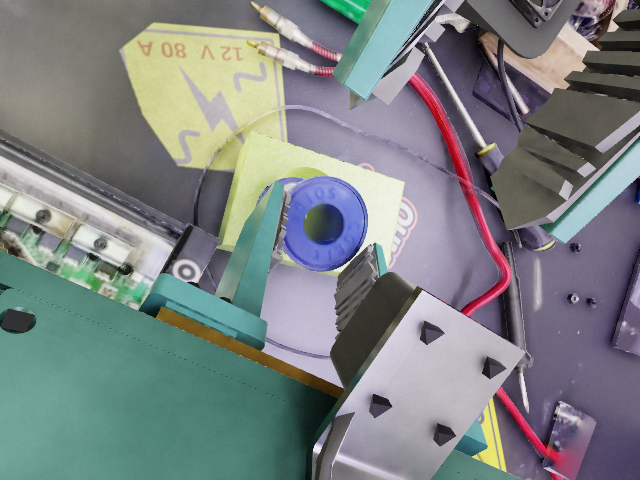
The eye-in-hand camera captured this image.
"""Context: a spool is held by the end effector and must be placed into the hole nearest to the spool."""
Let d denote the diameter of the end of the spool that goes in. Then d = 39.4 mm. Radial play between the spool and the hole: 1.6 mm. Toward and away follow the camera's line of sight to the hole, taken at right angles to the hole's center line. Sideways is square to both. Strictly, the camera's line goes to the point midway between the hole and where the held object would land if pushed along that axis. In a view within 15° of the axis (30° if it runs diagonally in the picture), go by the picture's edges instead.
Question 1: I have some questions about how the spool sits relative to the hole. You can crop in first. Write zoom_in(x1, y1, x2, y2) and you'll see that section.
zoom_in(180, 130, 390, 340)
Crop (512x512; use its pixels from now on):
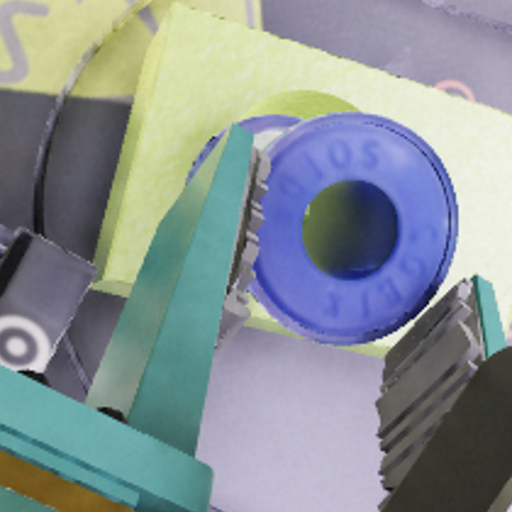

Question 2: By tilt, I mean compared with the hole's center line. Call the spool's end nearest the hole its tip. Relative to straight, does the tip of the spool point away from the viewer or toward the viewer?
away

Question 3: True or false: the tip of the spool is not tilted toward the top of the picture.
False

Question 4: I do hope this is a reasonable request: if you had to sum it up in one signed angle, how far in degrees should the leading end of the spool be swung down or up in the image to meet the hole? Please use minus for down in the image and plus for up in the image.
-11°

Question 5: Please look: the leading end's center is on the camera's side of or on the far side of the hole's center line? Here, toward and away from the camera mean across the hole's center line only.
camera's side

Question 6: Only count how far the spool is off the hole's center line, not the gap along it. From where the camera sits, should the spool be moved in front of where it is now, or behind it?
behind

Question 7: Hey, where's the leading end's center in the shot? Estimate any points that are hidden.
[272, 204]

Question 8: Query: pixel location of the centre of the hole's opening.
[310, 180]

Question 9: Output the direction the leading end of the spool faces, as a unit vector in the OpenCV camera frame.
[-0.31, -0.15, 0.94]

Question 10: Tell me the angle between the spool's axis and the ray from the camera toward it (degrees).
15 degrees

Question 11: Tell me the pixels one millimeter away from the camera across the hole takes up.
4.1

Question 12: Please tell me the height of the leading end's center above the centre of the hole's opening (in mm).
8.7 mm

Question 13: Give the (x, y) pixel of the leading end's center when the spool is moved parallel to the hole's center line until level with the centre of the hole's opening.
[262, 209]

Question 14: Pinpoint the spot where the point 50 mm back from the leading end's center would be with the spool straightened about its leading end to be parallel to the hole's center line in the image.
[349, 169]

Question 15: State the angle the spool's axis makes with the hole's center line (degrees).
12 degrees
